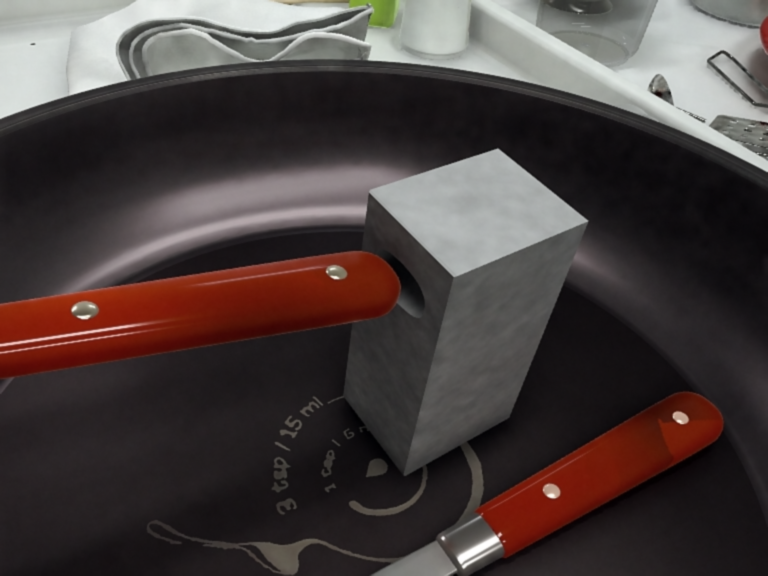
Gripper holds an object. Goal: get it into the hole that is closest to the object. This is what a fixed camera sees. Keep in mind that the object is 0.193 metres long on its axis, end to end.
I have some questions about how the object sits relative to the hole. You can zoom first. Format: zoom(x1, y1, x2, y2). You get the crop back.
zoom(80, 140, 500, 560)
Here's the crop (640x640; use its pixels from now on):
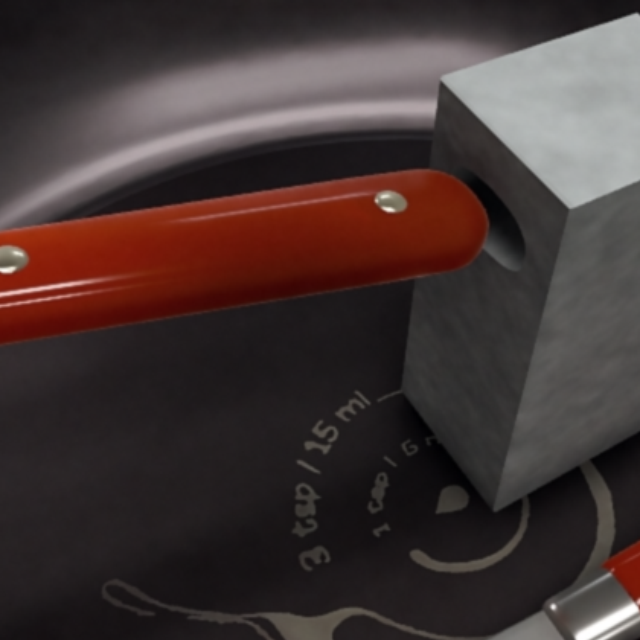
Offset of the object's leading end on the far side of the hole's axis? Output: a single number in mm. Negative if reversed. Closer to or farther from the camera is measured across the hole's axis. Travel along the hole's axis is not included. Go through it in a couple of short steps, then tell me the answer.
Leading end at (479, 211), hole at (485, 217)
Gap along the axis ≈ 2.6 mm
Pushed straight in, it lands at (493, 205)
Its miss has a component of 11.8 px toward the camera
Scale that way ≈ 3.25 px/mm
Offset = 11.8 / 3.25 = 3.6 mm
Final answer: -3.6
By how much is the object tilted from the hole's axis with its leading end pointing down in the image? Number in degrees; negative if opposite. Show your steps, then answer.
Leading end at (479, 211)
50 mm back along its center line: (145, 271)
If it were straight, that would be at (163, 337)
The difference has a component of 68.1 px up in the image
At about 7.82 px/mm, that's 68.1 / 7.82 = 8.7 mm
Its rear end leans asin(8.7 / 50) = 10° that way, so its leading end points down in the image
Final answer: 10
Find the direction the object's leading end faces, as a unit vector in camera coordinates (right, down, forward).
[0.86, -0.16, 0.49]
